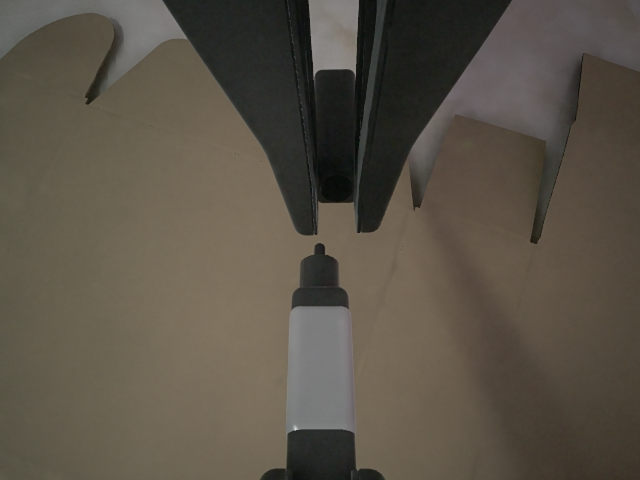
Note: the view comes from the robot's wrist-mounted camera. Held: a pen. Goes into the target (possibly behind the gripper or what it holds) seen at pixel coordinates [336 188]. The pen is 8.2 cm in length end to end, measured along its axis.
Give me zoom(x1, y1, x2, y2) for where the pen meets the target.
zoom(190, 110, 470, 390)
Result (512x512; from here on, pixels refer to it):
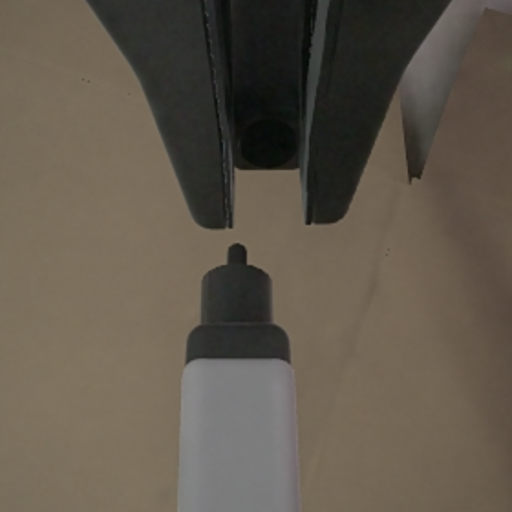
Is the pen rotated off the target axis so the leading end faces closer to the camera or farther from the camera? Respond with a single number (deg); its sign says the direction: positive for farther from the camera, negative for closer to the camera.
7
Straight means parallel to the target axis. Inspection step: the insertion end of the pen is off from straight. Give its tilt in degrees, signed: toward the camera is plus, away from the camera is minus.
-7°
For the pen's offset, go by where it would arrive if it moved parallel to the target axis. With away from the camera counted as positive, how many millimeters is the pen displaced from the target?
-3.7 mm
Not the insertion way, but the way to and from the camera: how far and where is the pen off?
3.7 mm too close to the camera
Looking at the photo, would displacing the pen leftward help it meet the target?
No
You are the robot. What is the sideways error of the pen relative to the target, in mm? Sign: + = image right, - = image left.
-4.6 mm
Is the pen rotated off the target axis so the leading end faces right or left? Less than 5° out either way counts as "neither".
neither
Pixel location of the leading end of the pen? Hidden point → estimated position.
[236, 245]
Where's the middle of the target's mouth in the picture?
[268, 143]
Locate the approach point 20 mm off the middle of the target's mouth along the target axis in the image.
[270, 257]
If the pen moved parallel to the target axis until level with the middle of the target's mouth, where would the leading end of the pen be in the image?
[236, 128]
